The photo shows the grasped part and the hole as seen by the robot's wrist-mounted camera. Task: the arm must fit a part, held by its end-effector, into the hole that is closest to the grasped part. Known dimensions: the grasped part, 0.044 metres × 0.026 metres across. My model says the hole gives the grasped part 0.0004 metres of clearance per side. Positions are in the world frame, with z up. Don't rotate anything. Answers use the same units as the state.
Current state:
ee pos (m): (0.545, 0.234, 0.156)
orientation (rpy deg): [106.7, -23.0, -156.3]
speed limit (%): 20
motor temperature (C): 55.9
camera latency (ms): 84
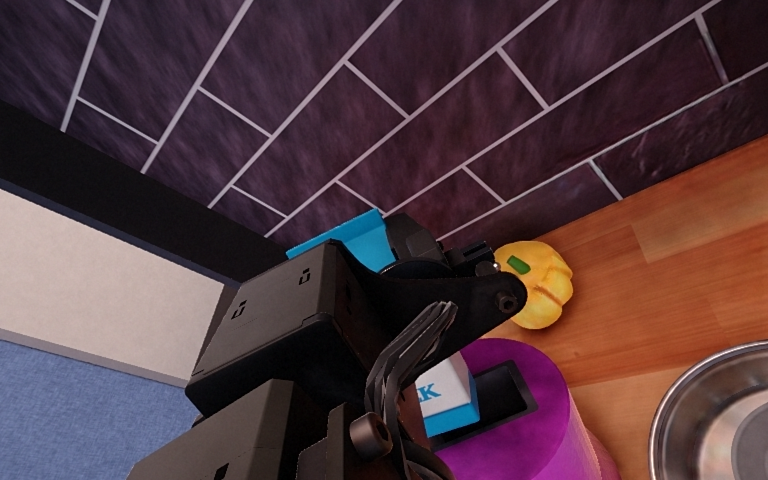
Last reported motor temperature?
55.9 C

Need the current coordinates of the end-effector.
(0.545, 0.234, 0.156)
